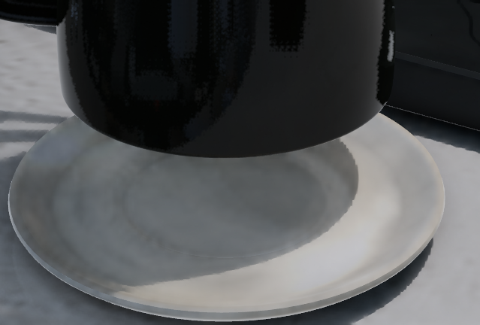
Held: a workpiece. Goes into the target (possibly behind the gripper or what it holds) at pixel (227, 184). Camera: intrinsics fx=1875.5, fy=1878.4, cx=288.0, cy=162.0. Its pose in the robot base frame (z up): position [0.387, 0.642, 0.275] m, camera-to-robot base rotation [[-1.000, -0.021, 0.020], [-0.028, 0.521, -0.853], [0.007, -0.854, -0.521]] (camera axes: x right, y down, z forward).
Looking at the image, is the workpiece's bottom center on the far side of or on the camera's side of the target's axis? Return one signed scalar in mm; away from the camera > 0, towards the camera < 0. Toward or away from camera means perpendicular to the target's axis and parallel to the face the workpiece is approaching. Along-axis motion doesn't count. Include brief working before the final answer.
Bottom at (227, 82), target at (227, 184)
Gap along the axis ≈ 22.2 mm
Pushed straight in, it lands at (227, 154)
Its miss has a component of 30.3 px away from the camera
Scale that way ≈ 1.95 px/mm
Offset = 30.3 / 1.95 = 15.5 mm
=> 15.5
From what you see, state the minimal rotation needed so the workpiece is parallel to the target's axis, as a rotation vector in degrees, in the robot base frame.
[-3, 0, 0]
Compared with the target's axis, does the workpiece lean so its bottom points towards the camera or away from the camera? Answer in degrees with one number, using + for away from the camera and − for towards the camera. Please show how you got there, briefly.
Bottom at (227, 82)
20 mm back along its center line: (226, 13)
If it were straight, that would be at (226, 15)
The difference has a component of 2.0 px away from the camera
At about 1.74 px/mm, that's 2.0 / 1.74 = 1.1 mm
Its back end leans asin(1.1 / 20) = 3° that way, so its bottom points towards the camera
=> -3
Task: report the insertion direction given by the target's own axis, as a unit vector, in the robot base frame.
[0.00, 0.00, -1.00]
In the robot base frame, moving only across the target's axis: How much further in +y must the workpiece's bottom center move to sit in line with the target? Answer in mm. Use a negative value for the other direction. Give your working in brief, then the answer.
Move right ≈ -0.3 mm, along [-1.00, -0.06, 0.00]
Move away from the camera ≈ -15.6 mm, along [0.06, -1.00, 0.00]
y: -0.3 × -0.06 + -15.6 × -1.0 = 15.6 mm
=> 15.6
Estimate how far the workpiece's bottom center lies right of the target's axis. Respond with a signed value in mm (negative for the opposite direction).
0.3
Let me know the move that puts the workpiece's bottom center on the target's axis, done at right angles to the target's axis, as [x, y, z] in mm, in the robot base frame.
[-0.7, 15.6, 0.0]
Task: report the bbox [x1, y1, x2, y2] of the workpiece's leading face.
[61, 17, 392, 159]
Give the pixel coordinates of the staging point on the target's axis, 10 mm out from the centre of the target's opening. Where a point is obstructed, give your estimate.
(226, 152)
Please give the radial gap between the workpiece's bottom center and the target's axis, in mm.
15.6 mm
